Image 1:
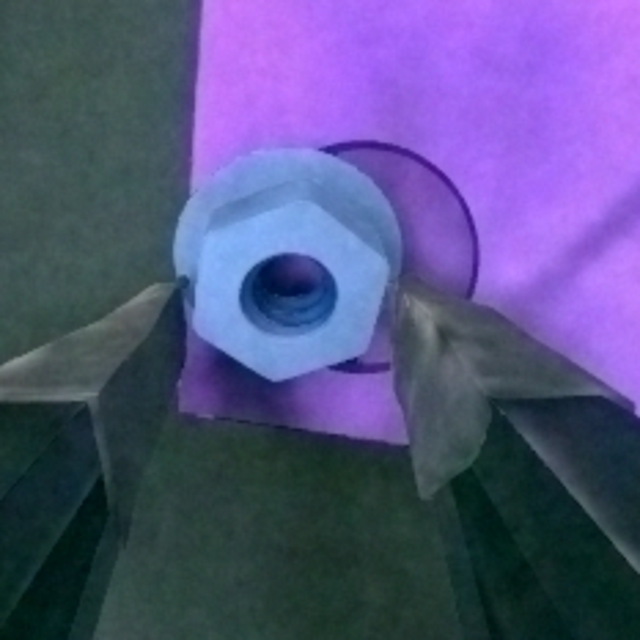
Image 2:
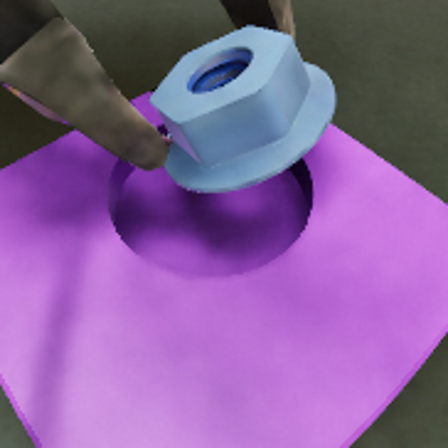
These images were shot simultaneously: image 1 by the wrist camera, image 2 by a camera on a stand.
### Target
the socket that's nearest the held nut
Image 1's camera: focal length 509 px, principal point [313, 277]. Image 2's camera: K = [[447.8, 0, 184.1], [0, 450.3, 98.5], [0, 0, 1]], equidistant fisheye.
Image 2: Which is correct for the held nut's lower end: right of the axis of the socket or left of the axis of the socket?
right
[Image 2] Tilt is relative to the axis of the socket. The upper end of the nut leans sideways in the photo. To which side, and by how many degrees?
Left, 25°
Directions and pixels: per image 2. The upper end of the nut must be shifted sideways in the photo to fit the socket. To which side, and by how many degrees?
Right, 25°
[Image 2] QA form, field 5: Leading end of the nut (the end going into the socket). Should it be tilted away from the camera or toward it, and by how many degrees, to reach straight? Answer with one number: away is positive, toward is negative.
8°
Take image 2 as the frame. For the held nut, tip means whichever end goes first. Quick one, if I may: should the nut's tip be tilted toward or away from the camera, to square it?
Away
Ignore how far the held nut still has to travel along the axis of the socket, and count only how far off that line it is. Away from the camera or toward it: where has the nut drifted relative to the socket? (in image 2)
Away from it
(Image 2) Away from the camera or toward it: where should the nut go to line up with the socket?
Toward it
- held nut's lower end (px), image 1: [289, 258]
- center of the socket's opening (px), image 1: [358, 258]
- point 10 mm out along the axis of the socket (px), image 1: [352, 260]
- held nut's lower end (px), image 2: [247, 123]
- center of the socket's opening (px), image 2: [210, 184]
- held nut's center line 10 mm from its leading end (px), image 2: [224, 80]
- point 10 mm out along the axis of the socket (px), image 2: [209, 147]
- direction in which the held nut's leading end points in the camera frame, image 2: [0.47, 0.76, 0.44]
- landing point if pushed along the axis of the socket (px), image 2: [245, 157]
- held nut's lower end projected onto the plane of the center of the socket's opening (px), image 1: [301, 257]
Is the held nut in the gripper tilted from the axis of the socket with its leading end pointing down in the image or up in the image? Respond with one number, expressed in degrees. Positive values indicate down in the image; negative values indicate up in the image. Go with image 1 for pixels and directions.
-24
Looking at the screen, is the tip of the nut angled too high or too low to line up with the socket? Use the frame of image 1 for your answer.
Too high
